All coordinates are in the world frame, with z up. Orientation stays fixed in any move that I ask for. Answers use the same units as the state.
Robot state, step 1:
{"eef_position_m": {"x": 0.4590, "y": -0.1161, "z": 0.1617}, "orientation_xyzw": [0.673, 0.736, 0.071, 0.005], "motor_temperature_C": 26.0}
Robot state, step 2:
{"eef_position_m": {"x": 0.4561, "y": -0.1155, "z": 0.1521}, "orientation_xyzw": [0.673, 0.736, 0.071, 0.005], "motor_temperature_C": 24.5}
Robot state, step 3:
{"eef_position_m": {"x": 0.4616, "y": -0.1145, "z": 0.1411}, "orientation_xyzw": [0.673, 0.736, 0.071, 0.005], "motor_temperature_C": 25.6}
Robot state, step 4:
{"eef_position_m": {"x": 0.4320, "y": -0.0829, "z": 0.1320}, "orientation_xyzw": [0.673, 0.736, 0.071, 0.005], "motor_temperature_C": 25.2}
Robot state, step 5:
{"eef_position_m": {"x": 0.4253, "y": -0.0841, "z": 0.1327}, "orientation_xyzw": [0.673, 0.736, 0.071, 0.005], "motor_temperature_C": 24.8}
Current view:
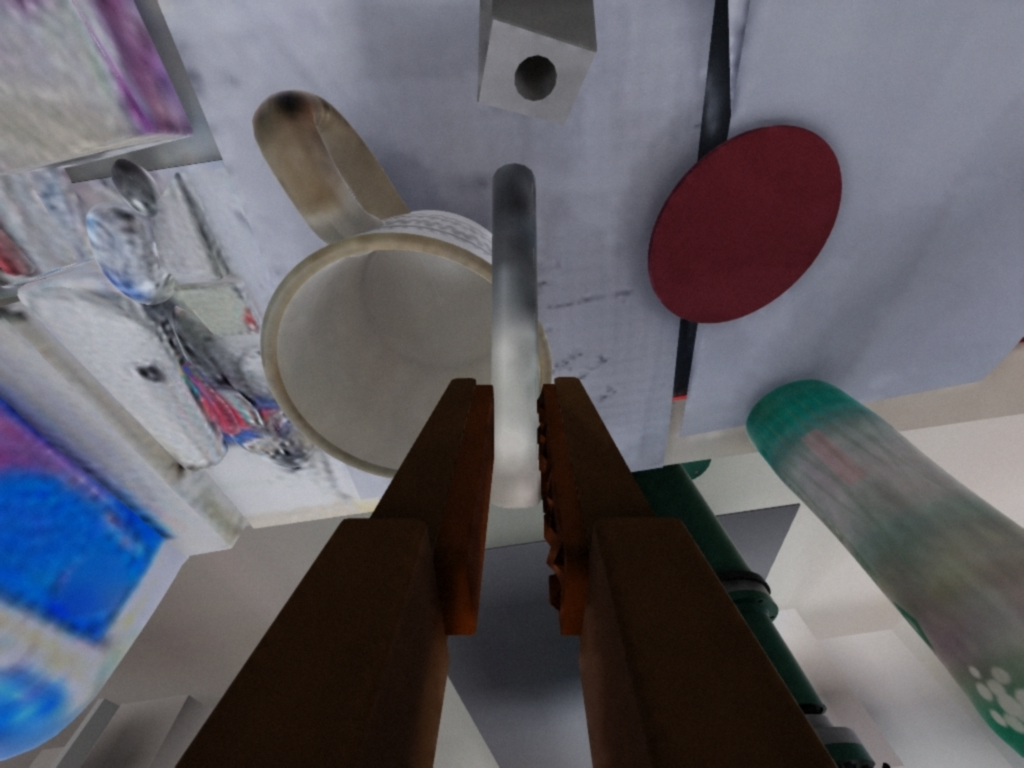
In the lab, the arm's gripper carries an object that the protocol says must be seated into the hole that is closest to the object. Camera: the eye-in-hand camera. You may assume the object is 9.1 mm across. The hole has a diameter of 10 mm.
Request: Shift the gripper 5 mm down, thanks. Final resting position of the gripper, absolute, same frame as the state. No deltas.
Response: {"x": 0.4253, "y": -0.0841, "z": 0.1277}
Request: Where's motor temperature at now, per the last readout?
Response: 24.8 C
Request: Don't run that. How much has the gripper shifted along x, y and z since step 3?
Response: {"x": -0.0363, "y": 0.0304, "z": -0.0084}
